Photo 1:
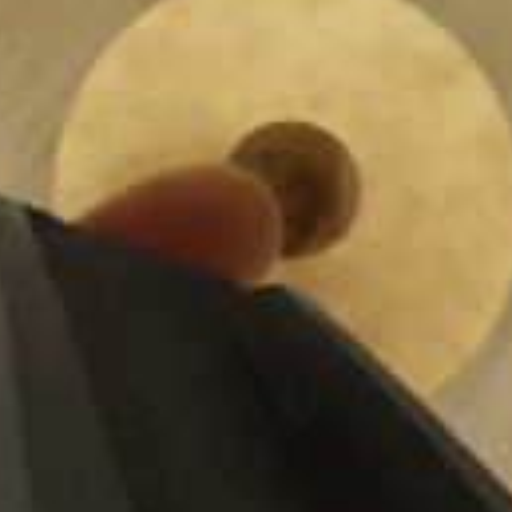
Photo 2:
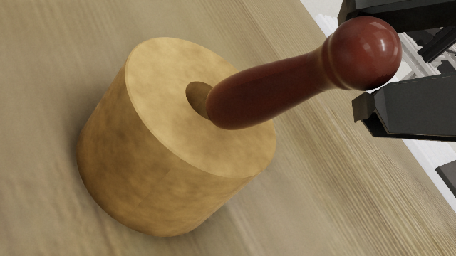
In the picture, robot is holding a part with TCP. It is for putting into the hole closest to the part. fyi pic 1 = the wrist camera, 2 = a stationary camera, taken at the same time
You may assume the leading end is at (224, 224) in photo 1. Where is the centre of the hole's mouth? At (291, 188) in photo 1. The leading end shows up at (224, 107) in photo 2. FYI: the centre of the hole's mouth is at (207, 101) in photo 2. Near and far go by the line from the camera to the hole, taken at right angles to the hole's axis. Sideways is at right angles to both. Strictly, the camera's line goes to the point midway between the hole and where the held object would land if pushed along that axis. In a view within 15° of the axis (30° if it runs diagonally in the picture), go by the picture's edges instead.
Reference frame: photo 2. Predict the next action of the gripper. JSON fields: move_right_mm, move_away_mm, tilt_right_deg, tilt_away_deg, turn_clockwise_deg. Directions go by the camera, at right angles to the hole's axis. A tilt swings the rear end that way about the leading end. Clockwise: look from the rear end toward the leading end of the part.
{"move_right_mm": -6.3, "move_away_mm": 10.3, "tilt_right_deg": -14, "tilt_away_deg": 23, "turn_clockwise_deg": 0}
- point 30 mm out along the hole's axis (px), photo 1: (330, 161)
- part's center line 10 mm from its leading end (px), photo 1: (197, 240)
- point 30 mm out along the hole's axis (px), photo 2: (253, 49)
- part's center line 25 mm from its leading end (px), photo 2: (266, 91)
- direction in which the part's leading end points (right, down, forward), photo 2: [-0.55, 0.17, 0.82]
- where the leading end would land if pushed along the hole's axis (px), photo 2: (209, 123)
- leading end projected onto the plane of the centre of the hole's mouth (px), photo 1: (219, 228)
